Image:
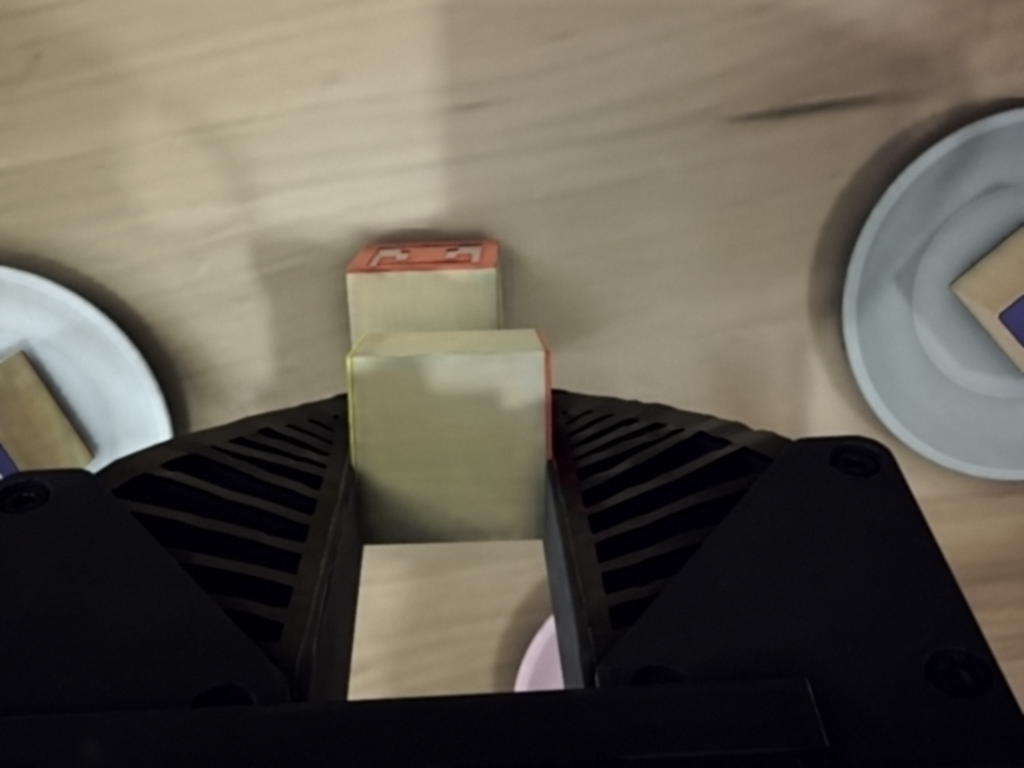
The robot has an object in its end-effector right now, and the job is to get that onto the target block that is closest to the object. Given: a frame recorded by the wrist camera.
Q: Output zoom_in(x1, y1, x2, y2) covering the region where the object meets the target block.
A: zoom_in(210, 180, 610, 580)
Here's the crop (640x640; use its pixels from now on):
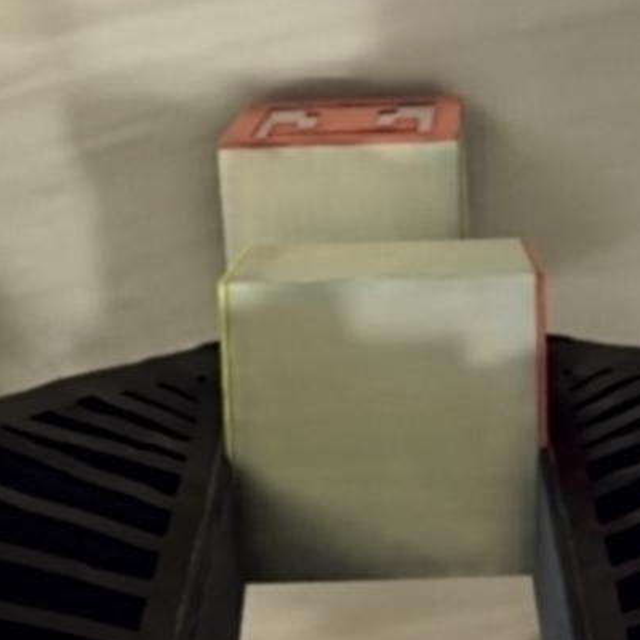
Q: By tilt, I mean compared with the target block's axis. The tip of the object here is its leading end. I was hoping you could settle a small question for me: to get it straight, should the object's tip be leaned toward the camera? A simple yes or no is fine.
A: Yes
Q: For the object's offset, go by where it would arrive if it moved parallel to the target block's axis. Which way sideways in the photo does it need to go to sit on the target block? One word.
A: left
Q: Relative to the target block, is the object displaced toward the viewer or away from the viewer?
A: Away from the viewer
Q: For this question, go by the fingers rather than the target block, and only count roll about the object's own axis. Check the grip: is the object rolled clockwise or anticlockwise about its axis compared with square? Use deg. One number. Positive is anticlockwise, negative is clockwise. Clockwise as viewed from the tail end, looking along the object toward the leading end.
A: -1
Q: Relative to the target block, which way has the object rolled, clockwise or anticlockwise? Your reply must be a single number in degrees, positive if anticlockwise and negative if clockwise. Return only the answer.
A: -1
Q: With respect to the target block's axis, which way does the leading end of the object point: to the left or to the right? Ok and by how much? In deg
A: Left, 1°
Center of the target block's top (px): [344, 260]
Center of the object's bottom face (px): [391, 374]
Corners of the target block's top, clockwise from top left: [215, 142], [458, 133], [469, 375], [234, 383]
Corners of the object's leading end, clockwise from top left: [246, 245], [527, 238], [532, 500], [257, 508]
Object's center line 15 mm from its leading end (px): [389, 402]
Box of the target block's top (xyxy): [215, 133, 469, 383]
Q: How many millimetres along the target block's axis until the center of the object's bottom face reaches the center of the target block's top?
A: Hard to tell from nearly end-on: roughly 14 to 39 mm. A look from the side would help.
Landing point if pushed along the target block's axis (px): [405, 303]
